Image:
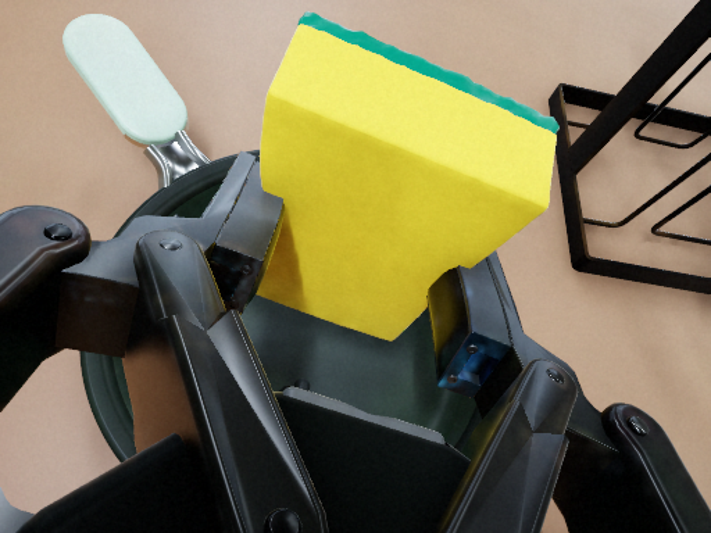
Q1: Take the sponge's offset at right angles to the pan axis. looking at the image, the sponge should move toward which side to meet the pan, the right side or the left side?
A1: the left side
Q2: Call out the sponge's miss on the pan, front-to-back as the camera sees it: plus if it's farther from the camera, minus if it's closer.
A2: +10.2 mm
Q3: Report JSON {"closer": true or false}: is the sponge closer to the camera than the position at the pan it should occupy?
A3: {"closer": false}
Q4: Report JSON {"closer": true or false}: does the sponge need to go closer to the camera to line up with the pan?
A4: {"closer": true}
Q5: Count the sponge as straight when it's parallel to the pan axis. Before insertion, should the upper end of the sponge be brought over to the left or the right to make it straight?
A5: left
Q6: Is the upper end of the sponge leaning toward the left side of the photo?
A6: No
